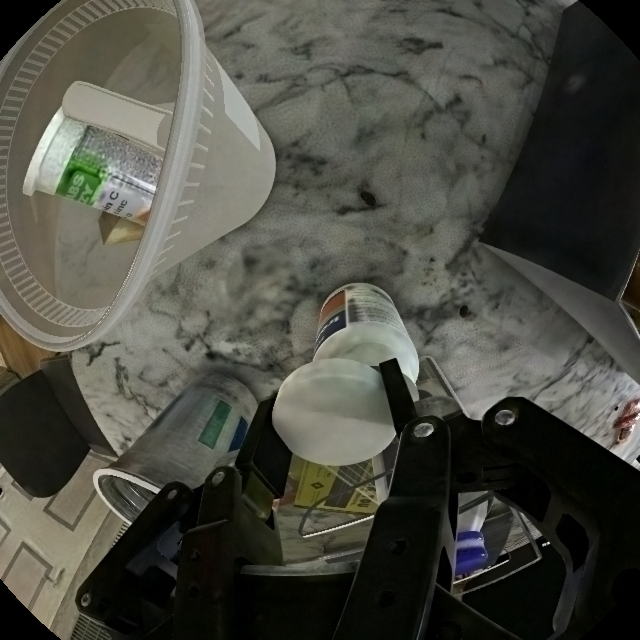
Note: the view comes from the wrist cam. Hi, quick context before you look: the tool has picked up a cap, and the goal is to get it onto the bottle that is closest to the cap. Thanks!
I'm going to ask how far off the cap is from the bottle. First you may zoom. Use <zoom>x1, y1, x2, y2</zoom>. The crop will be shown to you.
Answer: <zoom>190, 250, 480, 540</zoom>
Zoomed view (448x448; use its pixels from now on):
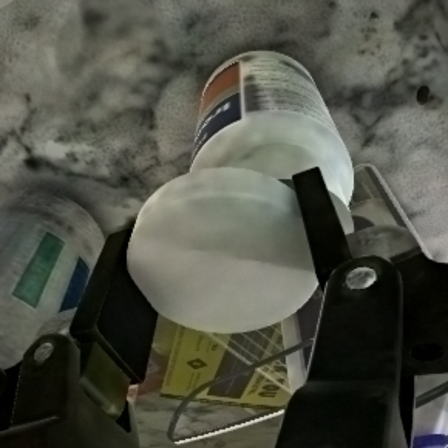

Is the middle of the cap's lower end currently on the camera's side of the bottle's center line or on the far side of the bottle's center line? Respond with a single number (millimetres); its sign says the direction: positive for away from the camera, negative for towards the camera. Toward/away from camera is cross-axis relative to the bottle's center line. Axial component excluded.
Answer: -3.3

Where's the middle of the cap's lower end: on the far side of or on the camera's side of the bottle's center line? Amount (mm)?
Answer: Camera's side, 3.3 mm

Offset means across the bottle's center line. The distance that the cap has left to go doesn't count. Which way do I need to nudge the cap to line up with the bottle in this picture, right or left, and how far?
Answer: Right, 13.8 mm

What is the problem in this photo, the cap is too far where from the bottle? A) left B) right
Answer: A

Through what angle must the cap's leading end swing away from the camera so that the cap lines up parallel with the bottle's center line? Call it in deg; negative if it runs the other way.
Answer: -1

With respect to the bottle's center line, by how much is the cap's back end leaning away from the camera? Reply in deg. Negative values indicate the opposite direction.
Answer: -1
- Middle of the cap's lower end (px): [225, 245]
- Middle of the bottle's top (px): [278, 244]
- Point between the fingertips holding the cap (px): [223, 227]
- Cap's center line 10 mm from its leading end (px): [224, 272]
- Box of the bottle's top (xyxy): [202, 180, 353, 294]
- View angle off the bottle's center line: 42 degrees
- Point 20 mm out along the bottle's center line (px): [285, 300]
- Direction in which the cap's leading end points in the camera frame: [0.07, -0.38, 0.92]
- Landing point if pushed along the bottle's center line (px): [225, 237]
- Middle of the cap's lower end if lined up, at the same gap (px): [279, 251]
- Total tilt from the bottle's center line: 1 degree
